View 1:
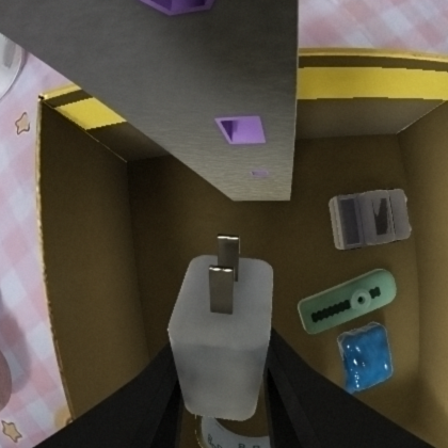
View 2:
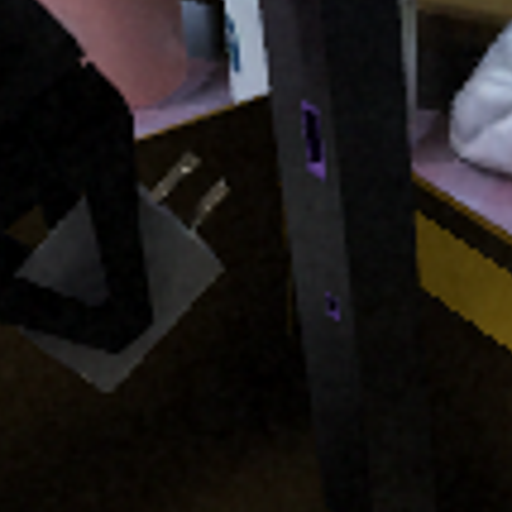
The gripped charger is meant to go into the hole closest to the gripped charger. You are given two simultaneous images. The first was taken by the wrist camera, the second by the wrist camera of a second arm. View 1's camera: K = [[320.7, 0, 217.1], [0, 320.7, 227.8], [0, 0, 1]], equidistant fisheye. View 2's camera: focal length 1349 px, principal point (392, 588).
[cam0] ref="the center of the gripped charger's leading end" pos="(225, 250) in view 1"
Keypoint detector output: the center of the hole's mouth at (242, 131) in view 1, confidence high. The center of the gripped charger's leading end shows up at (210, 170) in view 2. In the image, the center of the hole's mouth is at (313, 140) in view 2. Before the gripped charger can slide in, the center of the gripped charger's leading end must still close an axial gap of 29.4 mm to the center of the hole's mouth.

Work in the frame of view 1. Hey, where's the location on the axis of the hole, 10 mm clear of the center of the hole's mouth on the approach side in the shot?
(242, 170)
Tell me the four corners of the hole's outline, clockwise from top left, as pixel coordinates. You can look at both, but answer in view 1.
(219, 120), (256, 119), (261, 140), (231, 142)
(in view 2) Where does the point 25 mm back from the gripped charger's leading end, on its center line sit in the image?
(148, 239)
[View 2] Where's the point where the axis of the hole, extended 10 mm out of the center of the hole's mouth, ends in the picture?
(281, 149)
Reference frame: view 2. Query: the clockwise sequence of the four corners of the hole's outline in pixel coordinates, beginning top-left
(303, 106), (317, 114), (323, 173), (309, 164)
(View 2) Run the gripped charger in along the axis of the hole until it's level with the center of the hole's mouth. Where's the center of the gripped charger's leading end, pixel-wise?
(306, 143)
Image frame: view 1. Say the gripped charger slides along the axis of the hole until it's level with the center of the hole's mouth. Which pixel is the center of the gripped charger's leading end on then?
(226, 135)
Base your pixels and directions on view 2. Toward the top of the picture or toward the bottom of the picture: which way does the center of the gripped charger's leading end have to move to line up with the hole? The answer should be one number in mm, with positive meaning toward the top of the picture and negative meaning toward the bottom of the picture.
0.1
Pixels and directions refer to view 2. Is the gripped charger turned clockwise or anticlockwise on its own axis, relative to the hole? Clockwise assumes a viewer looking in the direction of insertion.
clockwise
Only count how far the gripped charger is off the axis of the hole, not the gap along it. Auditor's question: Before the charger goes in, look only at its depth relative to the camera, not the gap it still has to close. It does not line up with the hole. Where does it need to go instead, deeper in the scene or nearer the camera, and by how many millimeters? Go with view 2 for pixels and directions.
Nearer the camera, 5.0 mm
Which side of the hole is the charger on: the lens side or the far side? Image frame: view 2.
the far side
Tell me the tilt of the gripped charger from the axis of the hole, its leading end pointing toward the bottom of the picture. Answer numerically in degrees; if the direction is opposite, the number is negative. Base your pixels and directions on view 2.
-30
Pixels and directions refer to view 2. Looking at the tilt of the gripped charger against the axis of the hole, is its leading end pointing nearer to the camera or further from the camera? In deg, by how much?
22° nearer
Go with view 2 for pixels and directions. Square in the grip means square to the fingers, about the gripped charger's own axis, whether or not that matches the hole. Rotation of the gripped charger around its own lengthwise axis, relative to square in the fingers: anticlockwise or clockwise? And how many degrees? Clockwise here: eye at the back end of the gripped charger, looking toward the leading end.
9° anticlockwise
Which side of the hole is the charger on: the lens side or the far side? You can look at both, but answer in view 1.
the far side
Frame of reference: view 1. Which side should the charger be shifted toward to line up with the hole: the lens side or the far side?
the lens side
